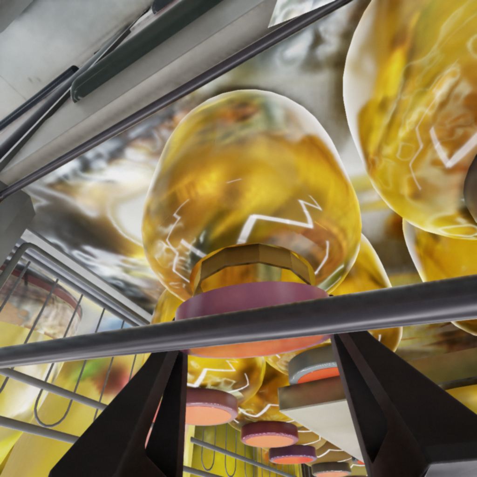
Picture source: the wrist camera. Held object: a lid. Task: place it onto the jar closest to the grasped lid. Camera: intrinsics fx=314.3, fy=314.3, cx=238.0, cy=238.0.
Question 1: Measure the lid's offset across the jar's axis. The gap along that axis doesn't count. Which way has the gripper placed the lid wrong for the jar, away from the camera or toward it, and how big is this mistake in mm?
Toward the camera, 8.8 mm.
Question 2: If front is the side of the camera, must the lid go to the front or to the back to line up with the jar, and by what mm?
To the back, 8.8 mm.
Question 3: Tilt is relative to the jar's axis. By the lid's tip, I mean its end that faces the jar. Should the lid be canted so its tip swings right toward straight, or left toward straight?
Right
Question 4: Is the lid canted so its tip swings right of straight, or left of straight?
Left
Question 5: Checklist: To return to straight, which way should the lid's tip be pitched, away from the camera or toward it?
The tip should be pitched 14° away from the camera.
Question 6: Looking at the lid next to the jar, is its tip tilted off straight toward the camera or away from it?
Its tip is tilted off toward the camera.
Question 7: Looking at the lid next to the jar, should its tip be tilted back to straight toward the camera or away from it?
Its tip should be tilted back away from the camera.
